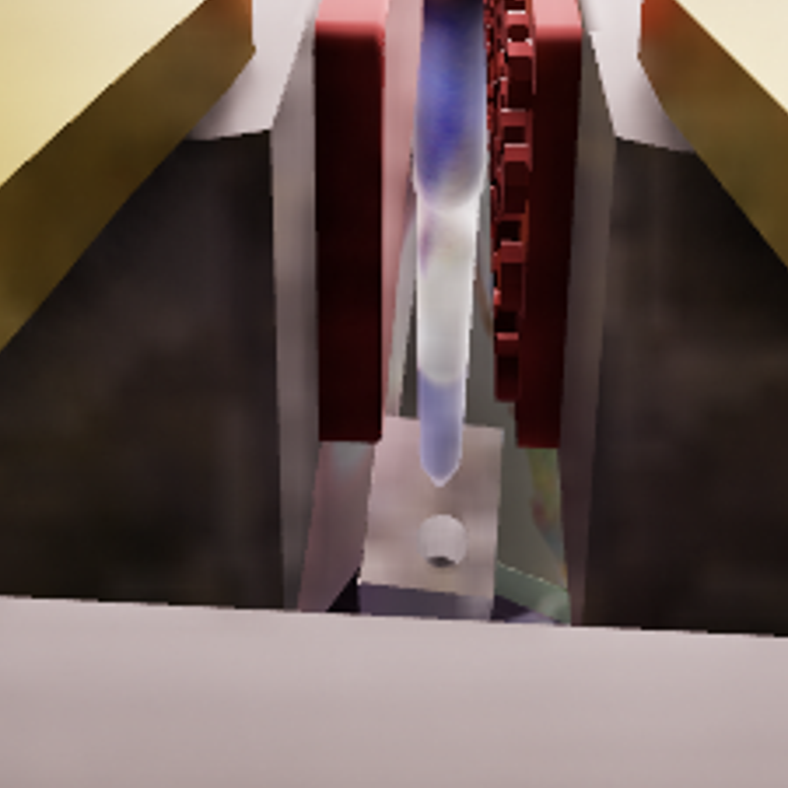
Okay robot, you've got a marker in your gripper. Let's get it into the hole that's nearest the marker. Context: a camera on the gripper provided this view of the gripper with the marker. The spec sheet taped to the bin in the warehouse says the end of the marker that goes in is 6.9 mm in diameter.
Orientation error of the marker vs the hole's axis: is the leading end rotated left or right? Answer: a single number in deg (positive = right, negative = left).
+1

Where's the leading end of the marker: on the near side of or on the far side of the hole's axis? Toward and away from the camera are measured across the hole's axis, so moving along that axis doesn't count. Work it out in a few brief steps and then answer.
Leading end at (439, 482), hole at (442, 541)
Gap along the axis ≈ 34.9 mm
Pushed straight in, it lands at (433, 556)
Its miss has a component of 15.8 px to the near side
Scale that way ≈ 5.13 px/mm
Offset = 15.8 / 5.13 = 3.1 mm
Final answer: Near side

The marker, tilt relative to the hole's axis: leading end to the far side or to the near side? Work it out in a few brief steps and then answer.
If it were straight, the marker would be seen about 23° from end-on
It's seen about 17° from end-on
Its rear end leans 23 - 17 = 6° to the near side, so its leading end points to the far side
Final answer: Far side

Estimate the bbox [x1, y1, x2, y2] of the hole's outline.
[415, 514, 468, 568]

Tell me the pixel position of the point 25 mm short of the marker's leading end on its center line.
(440, 435)

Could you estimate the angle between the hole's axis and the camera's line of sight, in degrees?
21

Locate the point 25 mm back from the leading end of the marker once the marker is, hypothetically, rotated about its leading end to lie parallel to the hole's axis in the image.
(444, 419)
